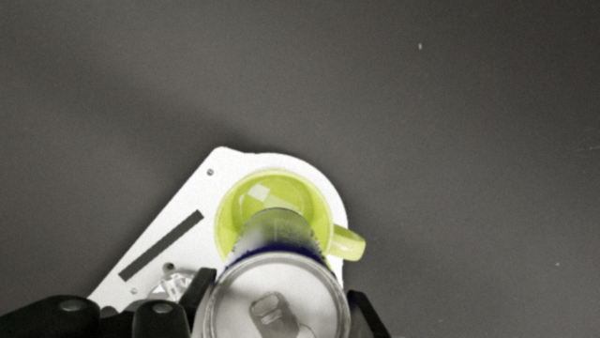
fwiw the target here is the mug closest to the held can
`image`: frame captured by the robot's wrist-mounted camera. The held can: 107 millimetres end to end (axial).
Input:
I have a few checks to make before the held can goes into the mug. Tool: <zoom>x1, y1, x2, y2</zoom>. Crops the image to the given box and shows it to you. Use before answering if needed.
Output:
<zoom>120, 48, 410, 338</zoom>
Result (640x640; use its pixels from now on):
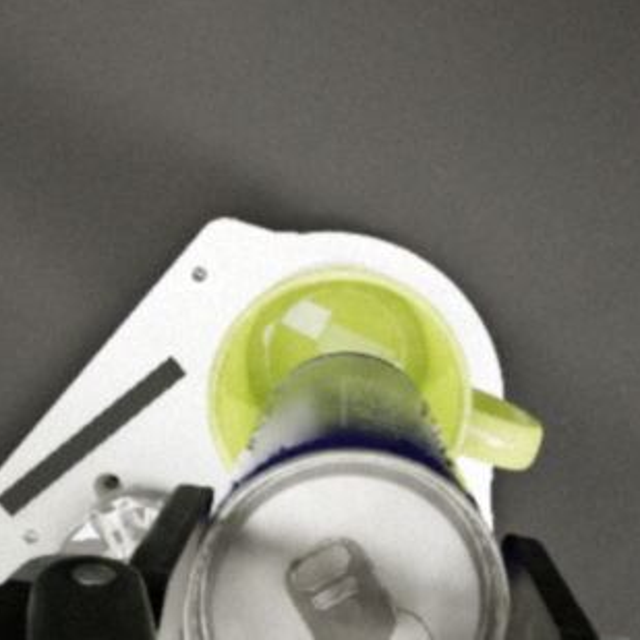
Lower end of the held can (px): (345, 439)
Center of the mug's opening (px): (341, 401)
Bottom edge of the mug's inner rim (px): (341, 523)
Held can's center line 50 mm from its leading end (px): (346, 497)
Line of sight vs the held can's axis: 14.3 degrees
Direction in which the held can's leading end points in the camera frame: [-0.06, -0.04, 1.00]
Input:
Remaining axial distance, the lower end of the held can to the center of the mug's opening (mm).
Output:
Can't tell exactly when looking along the axis: about 27 to 55 mm. A side view would help.
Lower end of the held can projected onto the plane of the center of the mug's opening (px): (343, 413)
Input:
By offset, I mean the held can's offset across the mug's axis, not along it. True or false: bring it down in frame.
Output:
False
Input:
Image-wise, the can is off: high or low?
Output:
Low
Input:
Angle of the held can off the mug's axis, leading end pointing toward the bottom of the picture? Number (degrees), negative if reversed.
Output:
0.2
